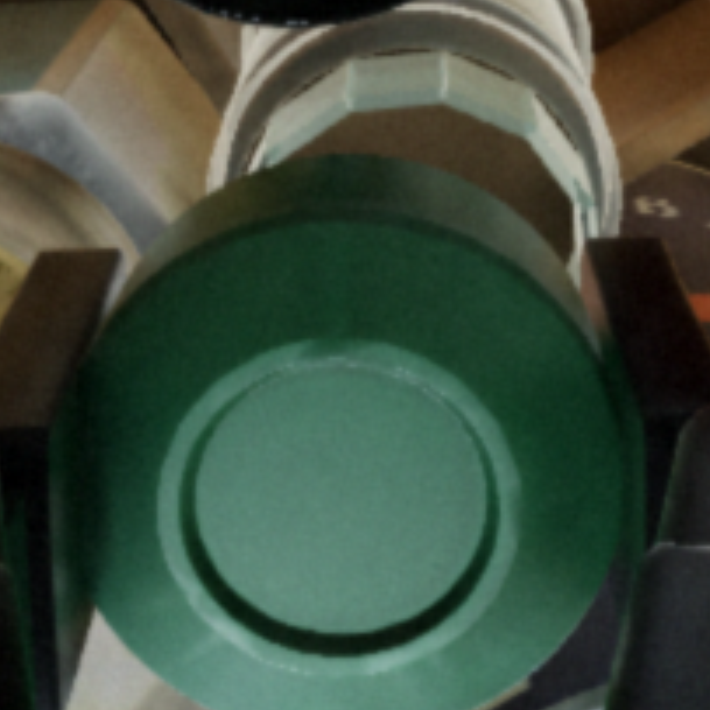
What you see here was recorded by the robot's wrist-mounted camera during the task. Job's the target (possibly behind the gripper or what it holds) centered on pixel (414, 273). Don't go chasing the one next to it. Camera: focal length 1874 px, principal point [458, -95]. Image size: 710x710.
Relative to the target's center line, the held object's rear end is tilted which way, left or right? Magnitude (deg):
1° left

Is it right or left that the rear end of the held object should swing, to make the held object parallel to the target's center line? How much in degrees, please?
1° right

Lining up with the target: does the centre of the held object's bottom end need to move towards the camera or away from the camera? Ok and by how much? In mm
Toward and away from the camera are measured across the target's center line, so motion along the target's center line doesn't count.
2.0 mm towards

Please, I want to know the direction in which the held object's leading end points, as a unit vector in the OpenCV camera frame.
[-0.02, -0.18, 0.98]

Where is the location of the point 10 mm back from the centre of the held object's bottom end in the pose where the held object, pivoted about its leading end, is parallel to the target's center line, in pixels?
[347, 451]

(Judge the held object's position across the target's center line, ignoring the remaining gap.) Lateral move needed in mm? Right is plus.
5.2 mm

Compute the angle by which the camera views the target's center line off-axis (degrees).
21

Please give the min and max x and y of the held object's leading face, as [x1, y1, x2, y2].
[98, 151, 602, 624]

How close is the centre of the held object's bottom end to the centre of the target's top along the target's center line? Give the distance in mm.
20.9 mm

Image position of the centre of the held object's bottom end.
[351, 393]

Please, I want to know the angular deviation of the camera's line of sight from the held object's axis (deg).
25

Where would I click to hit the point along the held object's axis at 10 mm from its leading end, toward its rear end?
[345, 452]

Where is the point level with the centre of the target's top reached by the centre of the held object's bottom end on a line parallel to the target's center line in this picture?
[356, 293]
